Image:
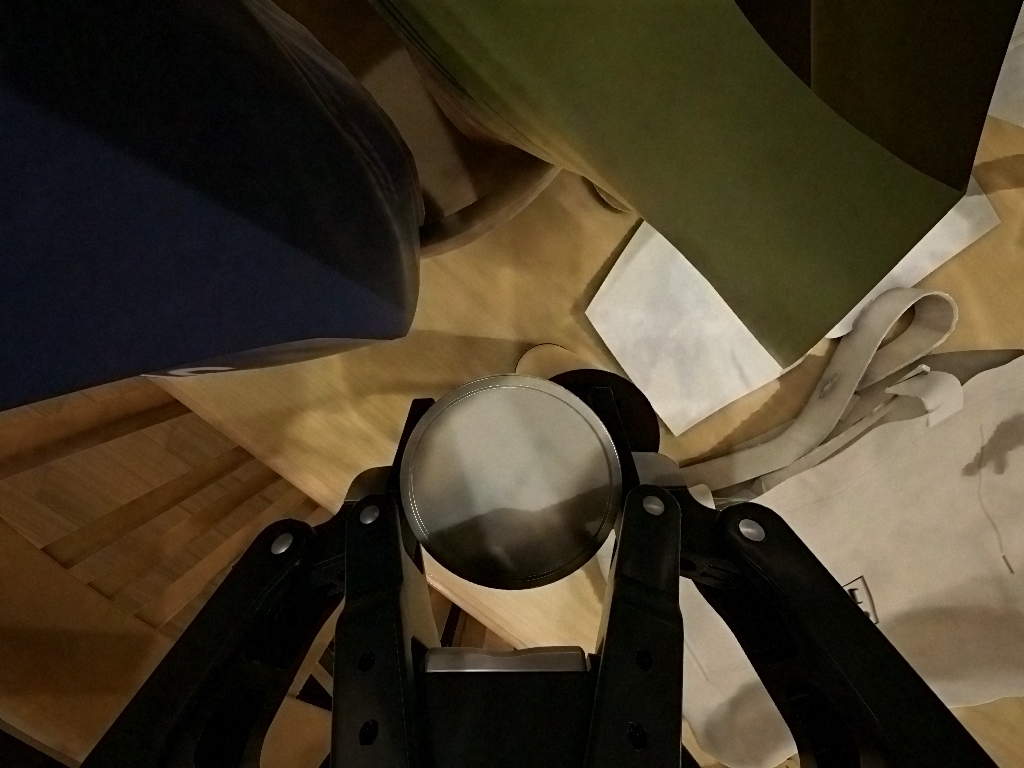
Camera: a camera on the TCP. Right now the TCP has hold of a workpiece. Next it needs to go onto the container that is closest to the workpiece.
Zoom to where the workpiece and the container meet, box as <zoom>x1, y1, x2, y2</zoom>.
<zoom>220, 208, 780, 768</zoom>
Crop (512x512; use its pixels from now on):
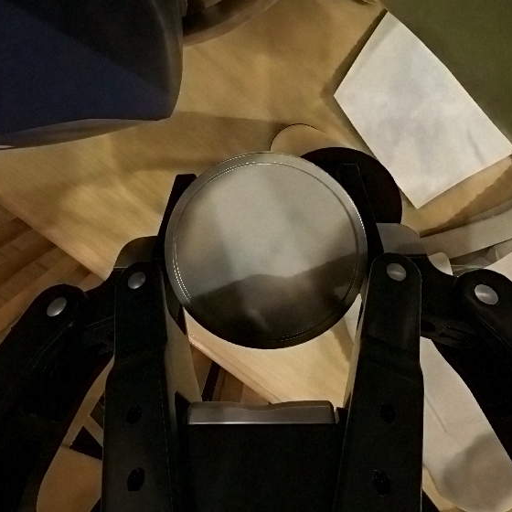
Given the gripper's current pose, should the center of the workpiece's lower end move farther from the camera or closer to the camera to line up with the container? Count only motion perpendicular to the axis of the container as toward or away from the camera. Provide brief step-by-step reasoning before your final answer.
Leading end at (265, 245), container at (333, 214)
Gap along the axis ≈ 31.2 mm
Pushed straight on, it lands at (267, 210)
Its miss has a component of 20.3 px closer to the camera
Scale that way ≈ 2.39 px/mm
Offset = 20.3 / 2.39 = 8.5 mm
Answer: Farther
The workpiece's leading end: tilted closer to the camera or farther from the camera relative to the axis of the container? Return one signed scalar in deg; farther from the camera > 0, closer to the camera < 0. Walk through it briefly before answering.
Leading end at (265, 245)
10 mm back along its center line: (264, 259)
If it were straight, that would be at (264, 262)
The difference has a component of 2.7 px closer to the camera
At about 3.53 px/mm, that's 2.7 / 3.53 = 0.8 mm
Its back end leans asin(0.8 / 10) = 5° that way, so its leading end points farther from the camera
Answer: +5
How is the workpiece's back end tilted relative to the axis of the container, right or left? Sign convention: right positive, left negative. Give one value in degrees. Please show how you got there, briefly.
Leading end at (265, 245)
10 mm back along its center line: (264, 259)
If it were straight, that would be at (264, 262)
The difference has a component of 0.0 px right
At about 3.74 px/mm, that's 0.0 / 3.74 = 0.0 mm
Its back end leans asin(0.0 / 10) = 0° that way
Answer: 0
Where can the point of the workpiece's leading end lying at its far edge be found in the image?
(289, 331)
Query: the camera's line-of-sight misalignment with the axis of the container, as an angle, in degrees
23 degrees
